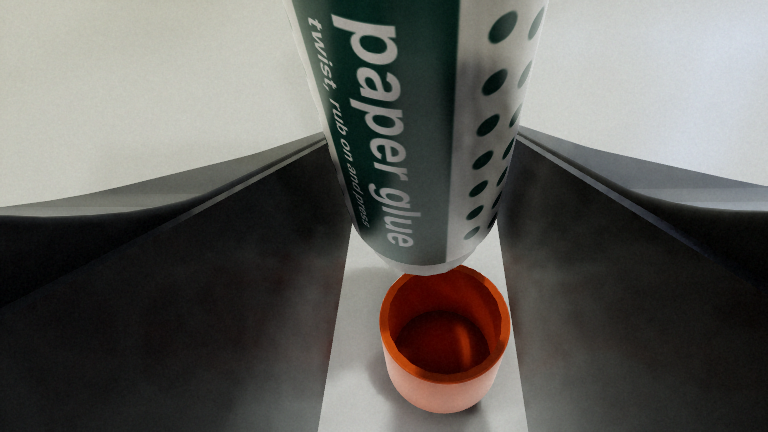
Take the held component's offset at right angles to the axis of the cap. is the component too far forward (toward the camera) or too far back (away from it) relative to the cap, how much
too far back, 11.3 mm
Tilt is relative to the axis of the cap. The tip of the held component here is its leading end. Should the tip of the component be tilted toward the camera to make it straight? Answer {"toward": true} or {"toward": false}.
{"toward": true}
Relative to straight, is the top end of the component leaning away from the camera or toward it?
It leans 8 degrees toward the camera.
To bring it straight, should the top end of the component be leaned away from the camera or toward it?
Lean it 8 degrees away from the camera.
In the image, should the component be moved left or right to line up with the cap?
Right
